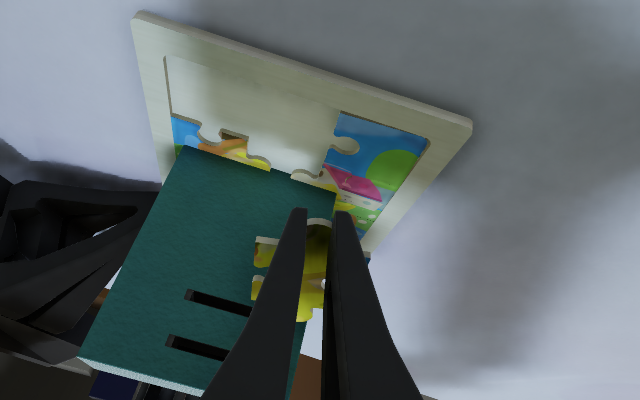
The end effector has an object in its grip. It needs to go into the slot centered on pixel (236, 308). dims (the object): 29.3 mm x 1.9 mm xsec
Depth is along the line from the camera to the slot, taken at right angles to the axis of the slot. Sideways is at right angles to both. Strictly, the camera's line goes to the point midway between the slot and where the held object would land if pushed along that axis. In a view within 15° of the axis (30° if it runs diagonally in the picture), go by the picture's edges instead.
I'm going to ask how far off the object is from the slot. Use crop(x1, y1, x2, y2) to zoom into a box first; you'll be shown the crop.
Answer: crop(140, 70, 470, 400)
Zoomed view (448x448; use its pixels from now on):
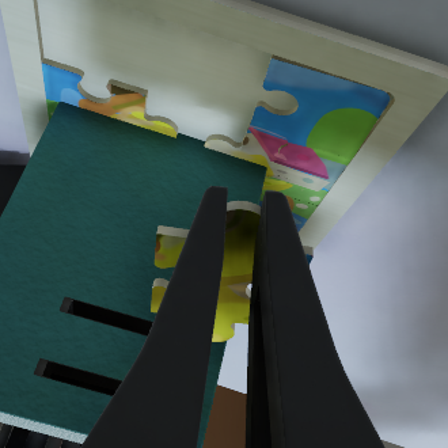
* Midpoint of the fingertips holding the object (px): (243, 204)
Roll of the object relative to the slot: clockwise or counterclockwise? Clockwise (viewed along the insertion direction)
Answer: Counterclockwise
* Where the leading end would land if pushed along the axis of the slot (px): (205, 346)
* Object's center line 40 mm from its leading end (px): (236, 239)
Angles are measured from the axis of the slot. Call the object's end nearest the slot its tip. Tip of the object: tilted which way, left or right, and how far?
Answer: 8° to the right
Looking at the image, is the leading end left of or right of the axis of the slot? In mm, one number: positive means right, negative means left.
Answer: +19.0
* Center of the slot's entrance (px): (130, 323)
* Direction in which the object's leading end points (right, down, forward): [-0.16, 0.66, 0.73]
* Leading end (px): (211, 337)
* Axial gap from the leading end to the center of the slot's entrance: 8.6 mm
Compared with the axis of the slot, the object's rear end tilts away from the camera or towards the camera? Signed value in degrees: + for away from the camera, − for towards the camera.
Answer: +10
